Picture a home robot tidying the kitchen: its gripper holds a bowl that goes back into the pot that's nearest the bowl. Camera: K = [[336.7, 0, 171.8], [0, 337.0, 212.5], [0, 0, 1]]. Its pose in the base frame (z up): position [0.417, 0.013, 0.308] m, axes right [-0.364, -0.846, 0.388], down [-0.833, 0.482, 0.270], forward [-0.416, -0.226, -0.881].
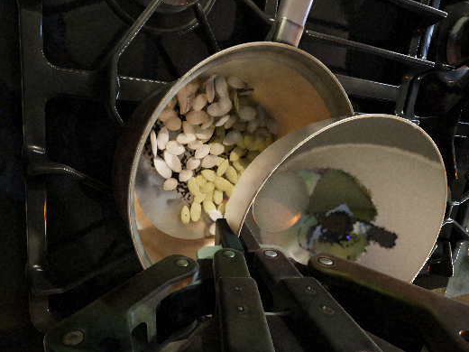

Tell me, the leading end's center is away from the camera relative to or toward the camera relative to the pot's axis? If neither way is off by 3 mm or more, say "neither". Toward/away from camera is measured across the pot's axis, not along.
Away
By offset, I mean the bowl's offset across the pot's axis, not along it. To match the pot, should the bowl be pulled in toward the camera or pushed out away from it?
Pulled in
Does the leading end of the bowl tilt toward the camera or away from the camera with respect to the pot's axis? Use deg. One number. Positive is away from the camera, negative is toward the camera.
+5
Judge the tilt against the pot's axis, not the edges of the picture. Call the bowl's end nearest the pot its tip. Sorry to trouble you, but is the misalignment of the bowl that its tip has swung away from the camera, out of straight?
Yes
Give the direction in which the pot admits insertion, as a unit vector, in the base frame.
[0.00, 0.00, -1.00]
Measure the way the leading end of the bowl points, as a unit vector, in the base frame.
[0.02, -0.15, -0.99]
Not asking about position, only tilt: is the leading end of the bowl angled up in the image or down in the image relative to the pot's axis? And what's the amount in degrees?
Up, 7 degrees
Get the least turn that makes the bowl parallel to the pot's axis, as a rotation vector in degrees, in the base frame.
[8, 1, 0]
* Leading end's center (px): [280, 202]
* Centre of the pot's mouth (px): [260, 193]
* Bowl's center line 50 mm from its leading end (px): [334, 234]
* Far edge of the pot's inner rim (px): [344, 224]
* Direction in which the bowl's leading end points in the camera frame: [-0.27, -0.36, 0.89]
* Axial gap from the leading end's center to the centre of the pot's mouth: 9.0 mm
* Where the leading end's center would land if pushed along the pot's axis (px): [271, 199]
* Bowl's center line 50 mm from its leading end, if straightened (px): [345, 226]
